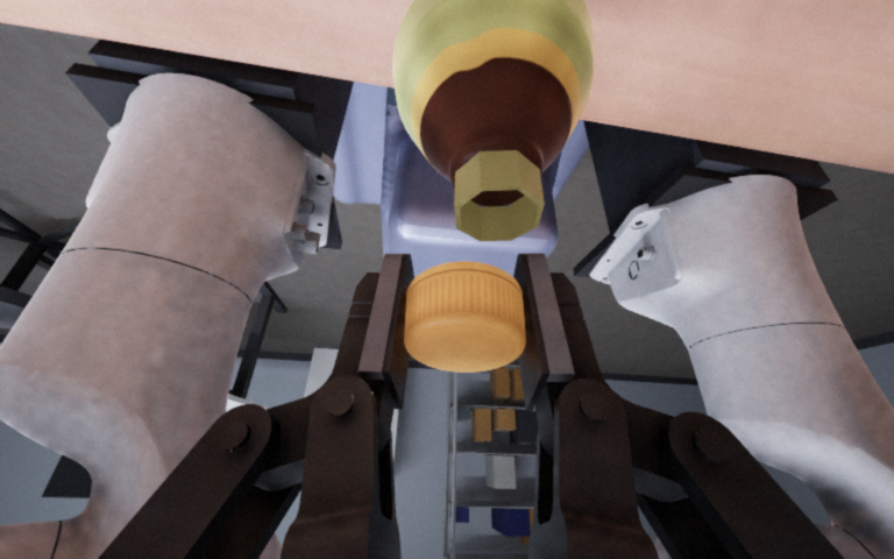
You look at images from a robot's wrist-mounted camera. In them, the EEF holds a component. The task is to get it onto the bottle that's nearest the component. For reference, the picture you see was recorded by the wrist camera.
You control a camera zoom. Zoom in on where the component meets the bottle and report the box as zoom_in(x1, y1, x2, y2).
zoom_in(360, 160, 620, 420)
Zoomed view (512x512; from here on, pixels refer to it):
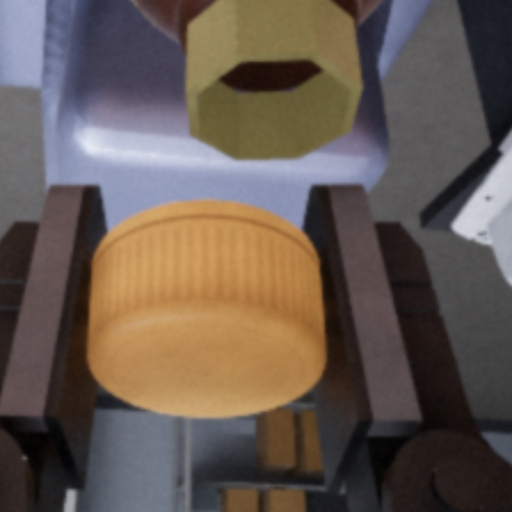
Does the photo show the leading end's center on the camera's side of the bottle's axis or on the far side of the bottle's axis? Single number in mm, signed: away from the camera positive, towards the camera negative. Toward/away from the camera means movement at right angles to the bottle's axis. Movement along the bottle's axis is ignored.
+7
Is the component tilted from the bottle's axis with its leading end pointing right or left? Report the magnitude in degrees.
1° left
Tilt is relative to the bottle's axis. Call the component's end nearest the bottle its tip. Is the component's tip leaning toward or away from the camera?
It's leaning away from the camera.
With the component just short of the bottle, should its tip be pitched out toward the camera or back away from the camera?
Out toward the camera
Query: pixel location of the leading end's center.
(205, 268)
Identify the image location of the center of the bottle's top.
(270, 112)
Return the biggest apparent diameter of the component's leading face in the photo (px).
225
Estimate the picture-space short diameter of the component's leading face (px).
131
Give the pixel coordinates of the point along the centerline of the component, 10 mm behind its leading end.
(205, 330)
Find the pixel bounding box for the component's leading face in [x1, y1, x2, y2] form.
[93, 194, 318, 325]
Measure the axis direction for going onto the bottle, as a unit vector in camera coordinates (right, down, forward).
[0.03, -0.89, 0.46]
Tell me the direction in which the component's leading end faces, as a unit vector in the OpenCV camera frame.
[0.03, -0.79, 0.62]
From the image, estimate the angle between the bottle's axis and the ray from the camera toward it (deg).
52
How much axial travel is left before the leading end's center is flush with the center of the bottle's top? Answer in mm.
22 mm
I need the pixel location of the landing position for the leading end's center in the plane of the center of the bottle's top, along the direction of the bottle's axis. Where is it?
(205, 142)
